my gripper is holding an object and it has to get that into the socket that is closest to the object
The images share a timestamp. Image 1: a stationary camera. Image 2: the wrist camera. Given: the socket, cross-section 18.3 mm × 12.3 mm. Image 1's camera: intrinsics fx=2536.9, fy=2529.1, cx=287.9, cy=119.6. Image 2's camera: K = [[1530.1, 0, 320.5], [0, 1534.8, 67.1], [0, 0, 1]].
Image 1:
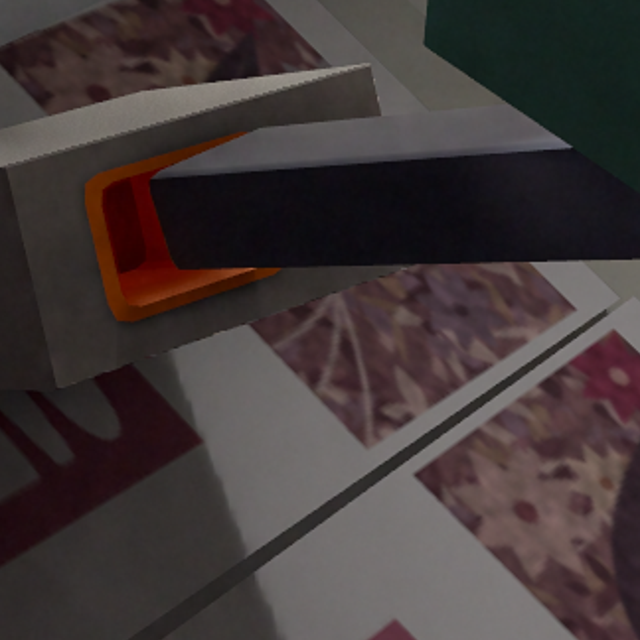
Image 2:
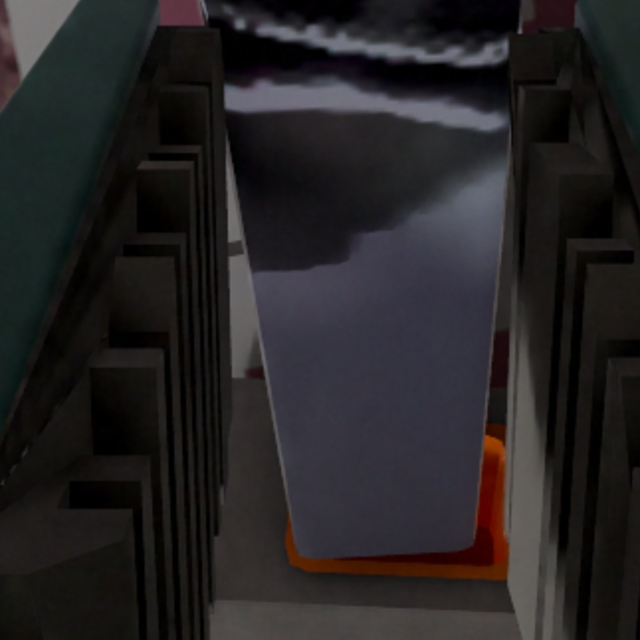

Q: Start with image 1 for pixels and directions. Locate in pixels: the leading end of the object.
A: (219, 198)
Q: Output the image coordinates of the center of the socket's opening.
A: (188, 225)
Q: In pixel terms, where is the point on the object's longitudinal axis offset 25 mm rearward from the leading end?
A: (383, 188)
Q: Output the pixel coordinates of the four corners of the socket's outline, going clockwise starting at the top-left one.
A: (97, 186), (248, 141), (275, 261), (125, 311)
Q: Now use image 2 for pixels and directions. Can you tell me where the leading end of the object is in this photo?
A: (382, 503)
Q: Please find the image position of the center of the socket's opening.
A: (407, 495)
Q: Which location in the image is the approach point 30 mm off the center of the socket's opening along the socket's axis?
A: (411, 346)
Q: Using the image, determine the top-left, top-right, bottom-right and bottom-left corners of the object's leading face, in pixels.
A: (292, 455), (466, 445), (477, 554), (295, 564)
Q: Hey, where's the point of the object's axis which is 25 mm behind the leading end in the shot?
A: (377, 380)
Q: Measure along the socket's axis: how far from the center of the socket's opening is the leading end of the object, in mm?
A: 3.1 mm
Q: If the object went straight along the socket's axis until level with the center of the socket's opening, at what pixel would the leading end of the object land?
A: (382, 516)
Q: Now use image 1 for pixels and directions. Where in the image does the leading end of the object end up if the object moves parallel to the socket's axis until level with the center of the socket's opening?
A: (201, 199)
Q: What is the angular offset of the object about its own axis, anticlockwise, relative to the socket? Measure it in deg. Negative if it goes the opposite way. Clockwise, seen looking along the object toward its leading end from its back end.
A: 5
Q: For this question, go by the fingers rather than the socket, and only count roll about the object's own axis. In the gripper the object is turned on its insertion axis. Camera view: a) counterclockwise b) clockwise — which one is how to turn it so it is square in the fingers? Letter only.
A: b
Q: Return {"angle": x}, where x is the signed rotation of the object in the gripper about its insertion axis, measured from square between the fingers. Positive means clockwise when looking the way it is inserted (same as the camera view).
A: {"angle": -3}
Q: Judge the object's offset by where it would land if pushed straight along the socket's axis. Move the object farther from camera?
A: No
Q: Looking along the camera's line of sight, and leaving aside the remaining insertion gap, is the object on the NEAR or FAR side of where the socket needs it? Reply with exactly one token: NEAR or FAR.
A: FAR
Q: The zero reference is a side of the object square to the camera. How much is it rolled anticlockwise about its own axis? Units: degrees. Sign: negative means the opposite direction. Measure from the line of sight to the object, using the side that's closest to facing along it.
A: 17
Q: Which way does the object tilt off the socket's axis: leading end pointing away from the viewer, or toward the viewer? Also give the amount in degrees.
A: 1° toward
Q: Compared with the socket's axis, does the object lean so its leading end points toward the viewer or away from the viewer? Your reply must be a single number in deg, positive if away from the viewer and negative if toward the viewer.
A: -1
